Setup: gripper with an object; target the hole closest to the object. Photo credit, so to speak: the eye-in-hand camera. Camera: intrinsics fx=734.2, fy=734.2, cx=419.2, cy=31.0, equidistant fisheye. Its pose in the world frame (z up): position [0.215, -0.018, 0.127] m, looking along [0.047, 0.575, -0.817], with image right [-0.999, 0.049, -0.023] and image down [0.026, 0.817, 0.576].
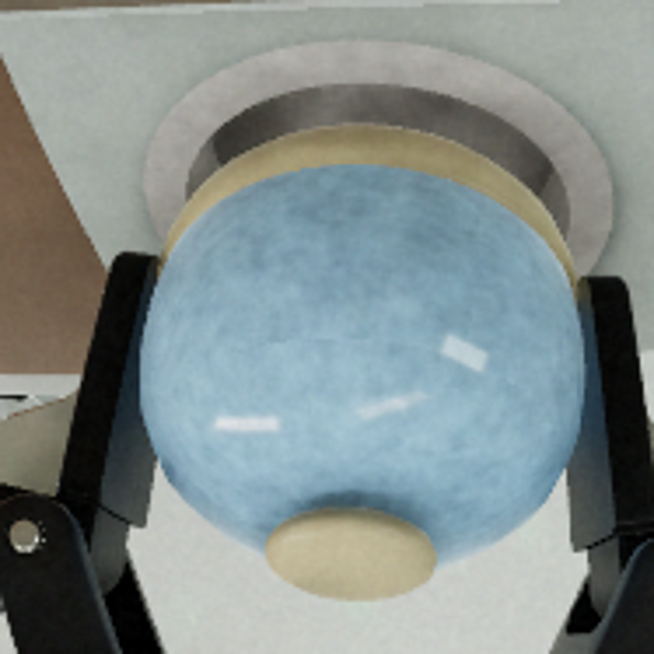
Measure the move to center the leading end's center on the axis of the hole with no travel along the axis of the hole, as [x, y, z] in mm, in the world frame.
[-0.4, -0.1, 0.0]
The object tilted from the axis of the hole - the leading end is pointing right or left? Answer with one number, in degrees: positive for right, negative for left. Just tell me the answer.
-1
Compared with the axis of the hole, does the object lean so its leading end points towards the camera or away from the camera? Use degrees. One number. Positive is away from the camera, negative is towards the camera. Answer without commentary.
15
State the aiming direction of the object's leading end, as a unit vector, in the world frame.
[0.05, 0.26, -0.96]
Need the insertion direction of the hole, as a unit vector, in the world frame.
[0.00, 0.00, -1.00]
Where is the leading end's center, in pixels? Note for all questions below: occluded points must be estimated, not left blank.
(368, 291)
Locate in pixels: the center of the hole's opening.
(375, 232)
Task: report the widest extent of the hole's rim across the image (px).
384
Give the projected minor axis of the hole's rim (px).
246
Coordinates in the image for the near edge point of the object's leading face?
(382, 120)
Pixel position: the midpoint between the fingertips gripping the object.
(369, 268)
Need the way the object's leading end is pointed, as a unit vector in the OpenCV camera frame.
[-0.01, -0.34, 0.94]
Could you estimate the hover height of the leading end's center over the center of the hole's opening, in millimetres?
12.5
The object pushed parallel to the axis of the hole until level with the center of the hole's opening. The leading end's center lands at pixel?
(373, 232)
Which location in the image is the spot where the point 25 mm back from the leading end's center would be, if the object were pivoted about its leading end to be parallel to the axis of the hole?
(356, 432)
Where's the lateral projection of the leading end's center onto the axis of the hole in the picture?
(370, 291)
